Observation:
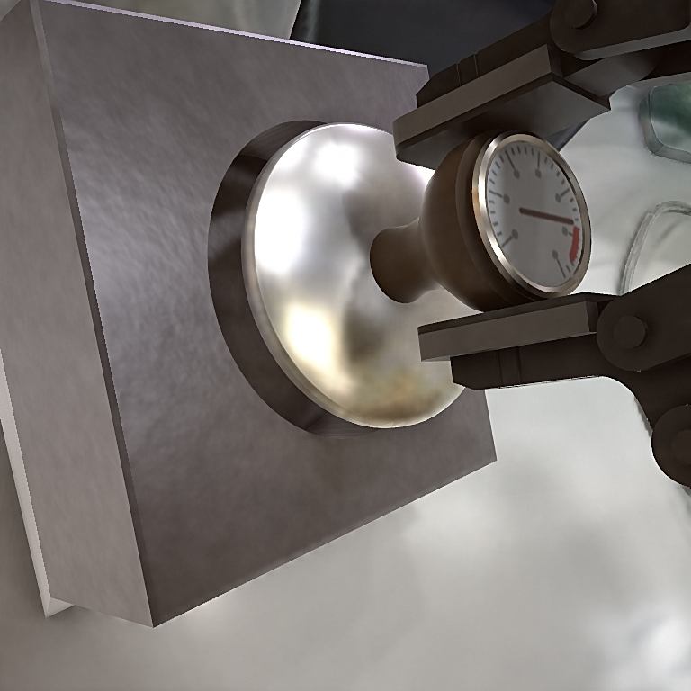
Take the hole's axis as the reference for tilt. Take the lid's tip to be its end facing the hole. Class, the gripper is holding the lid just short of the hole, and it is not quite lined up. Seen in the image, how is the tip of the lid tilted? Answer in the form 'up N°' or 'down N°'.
down 5.1°

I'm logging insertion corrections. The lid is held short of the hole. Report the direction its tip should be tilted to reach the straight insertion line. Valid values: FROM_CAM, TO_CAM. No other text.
TO_CAM

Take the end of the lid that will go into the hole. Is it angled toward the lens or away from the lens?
Away from the lens

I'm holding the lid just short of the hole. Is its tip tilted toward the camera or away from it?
Away from the camera.

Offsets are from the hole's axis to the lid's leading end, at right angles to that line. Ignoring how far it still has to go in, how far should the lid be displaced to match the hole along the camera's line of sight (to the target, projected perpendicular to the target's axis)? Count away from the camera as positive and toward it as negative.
-3.8 mm

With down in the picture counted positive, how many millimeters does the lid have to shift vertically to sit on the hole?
-0.9 mm

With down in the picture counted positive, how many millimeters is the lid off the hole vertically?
0.9 mm

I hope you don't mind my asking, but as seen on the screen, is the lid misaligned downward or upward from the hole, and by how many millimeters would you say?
Downward, 0.9 mm
